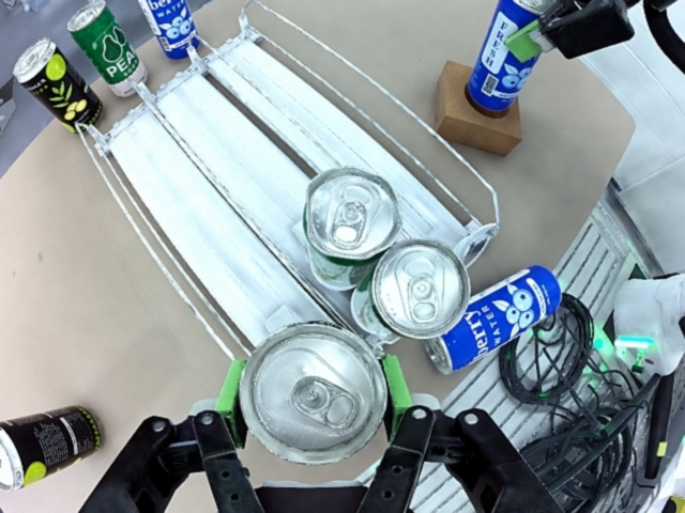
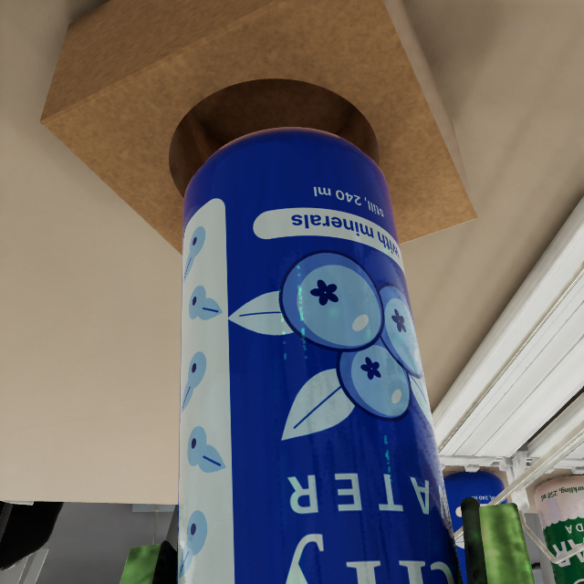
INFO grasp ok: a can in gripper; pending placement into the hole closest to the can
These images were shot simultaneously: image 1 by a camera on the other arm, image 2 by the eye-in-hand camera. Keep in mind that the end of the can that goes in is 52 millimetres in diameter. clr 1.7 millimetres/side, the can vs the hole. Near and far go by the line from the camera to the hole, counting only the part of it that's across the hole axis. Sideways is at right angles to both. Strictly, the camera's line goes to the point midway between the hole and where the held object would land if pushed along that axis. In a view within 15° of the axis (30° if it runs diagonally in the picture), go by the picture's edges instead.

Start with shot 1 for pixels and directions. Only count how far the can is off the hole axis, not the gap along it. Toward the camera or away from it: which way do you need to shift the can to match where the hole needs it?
Away
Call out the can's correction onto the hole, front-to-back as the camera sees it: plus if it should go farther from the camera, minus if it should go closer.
+2.6 mm
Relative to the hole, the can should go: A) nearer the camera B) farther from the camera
B
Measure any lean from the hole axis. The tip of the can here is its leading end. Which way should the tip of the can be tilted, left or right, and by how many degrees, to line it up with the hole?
Left, 5 degrees
